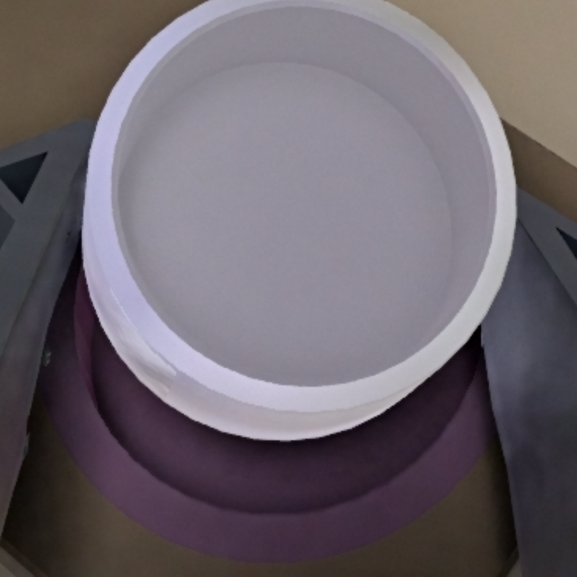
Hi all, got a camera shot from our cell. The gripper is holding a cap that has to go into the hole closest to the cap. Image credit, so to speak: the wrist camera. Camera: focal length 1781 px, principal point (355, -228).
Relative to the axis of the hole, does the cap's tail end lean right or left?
right
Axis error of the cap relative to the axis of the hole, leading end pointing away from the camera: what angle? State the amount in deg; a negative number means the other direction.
10
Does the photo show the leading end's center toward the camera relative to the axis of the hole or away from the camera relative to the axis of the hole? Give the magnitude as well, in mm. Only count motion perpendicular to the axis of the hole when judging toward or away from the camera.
away, 2.2 mm
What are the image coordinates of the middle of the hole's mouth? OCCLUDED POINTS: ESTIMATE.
(280, 298)
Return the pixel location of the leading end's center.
(279, 234)
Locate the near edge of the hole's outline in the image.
(311, 511)
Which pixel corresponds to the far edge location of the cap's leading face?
(257, 46)
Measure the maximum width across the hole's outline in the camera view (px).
415 px
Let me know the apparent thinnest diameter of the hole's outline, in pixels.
400 px
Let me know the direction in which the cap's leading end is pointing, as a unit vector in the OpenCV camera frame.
[-0.16, 0.46, 0.88]
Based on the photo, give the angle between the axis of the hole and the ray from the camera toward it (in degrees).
20 deg
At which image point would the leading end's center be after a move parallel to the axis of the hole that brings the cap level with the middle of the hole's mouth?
(284, 266)
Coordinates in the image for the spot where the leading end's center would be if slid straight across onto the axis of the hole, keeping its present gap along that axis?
(275, 266)
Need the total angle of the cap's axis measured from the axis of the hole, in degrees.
13 deg
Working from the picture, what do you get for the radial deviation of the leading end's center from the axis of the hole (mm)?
2.3 mm
